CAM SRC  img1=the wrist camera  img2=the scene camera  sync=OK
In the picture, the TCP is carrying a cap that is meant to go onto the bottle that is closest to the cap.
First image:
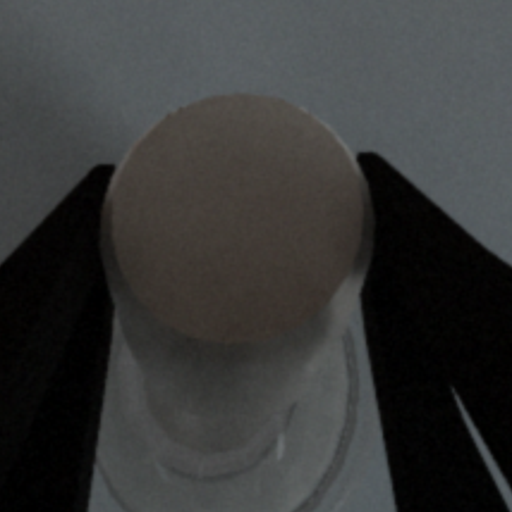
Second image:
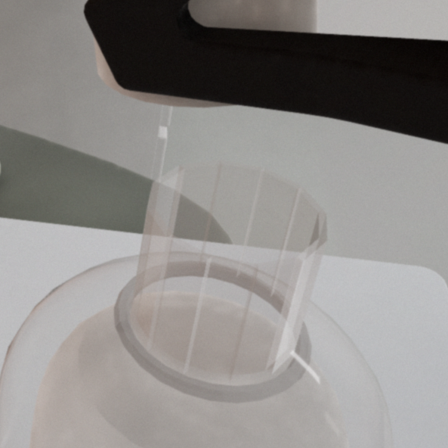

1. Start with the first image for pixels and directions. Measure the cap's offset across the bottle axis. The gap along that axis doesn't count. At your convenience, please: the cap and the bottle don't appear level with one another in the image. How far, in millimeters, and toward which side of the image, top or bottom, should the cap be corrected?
Toward the bottom, 11.4 mm
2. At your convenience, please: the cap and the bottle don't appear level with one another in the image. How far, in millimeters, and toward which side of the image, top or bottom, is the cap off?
Toward the top, 11.4 mm
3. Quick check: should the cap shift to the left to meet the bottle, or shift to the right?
It should shift to the left.
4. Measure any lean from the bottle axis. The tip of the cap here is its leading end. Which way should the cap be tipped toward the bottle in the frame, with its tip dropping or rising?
rising
